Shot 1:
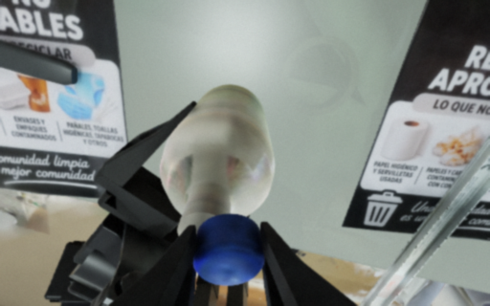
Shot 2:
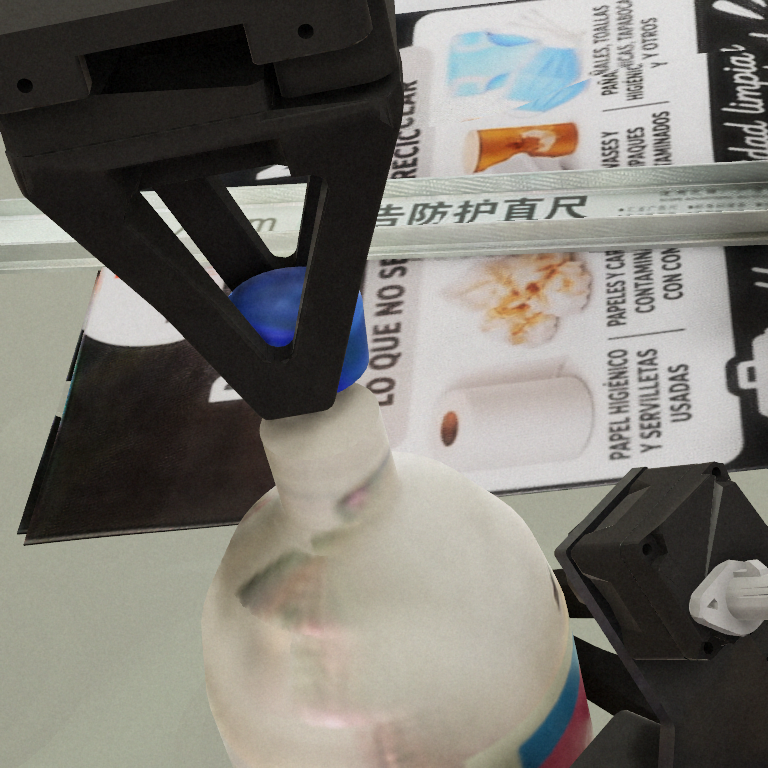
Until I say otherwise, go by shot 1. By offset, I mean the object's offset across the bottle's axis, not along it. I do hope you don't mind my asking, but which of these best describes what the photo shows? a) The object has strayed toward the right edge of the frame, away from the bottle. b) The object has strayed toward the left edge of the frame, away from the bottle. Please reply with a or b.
a
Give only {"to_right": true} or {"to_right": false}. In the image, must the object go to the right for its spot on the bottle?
{"to_right": false}
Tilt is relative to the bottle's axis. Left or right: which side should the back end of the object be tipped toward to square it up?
Left
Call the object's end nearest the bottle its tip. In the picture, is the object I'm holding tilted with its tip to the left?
Yes
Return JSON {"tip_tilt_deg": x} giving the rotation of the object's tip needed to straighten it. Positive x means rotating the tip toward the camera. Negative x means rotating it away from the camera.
{"tip_tilt_deg": -5}
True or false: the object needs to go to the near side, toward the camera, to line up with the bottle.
False
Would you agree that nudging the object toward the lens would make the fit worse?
Yes
